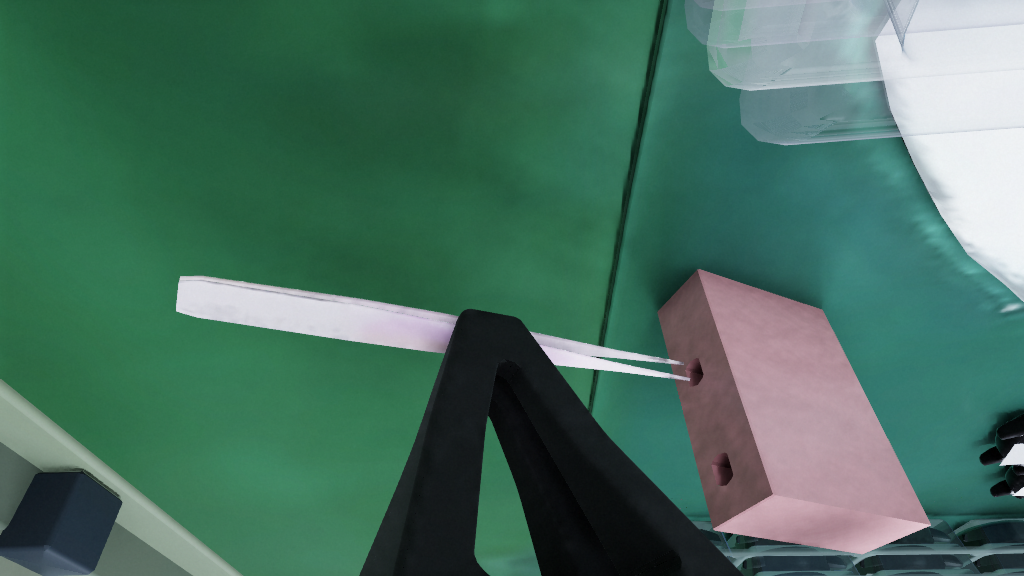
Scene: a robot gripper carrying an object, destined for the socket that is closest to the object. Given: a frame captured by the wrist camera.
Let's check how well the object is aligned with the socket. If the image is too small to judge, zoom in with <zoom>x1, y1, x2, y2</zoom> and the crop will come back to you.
<zoom>580, 310, 720, 450</zoom>
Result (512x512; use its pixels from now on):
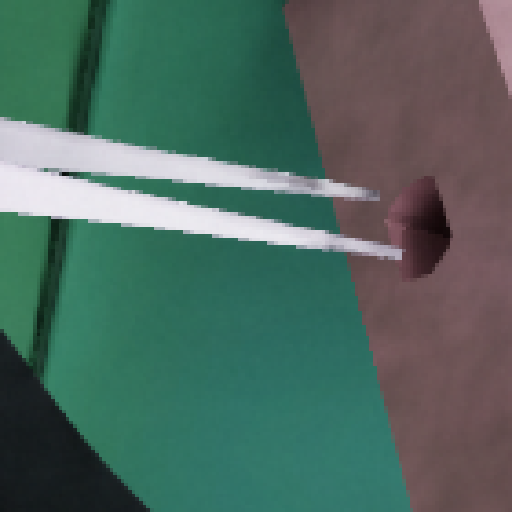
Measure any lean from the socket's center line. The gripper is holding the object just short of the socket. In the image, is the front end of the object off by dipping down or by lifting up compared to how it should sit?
up
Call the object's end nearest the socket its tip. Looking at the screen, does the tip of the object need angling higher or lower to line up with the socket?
Lower
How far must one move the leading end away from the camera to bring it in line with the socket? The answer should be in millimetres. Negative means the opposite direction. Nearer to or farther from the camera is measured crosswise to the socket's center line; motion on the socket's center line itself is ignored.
-0.6
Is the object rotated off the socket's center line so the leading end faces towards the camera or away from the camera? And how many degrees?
Away, 5°
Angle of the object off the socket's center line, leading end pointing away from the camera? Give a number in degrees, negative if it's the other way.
5
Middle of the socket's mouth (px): [418, 228]
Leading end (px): [387, 223]
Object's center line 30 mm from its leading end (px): [46, 171]
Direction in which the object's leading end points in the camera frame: [0.89, 0.18, 0.41]
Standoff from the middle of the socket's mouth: 2.2 mm
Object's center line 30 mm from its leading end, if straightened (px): [34, 131]
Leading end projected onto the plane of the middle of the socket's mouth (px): [412, 230]
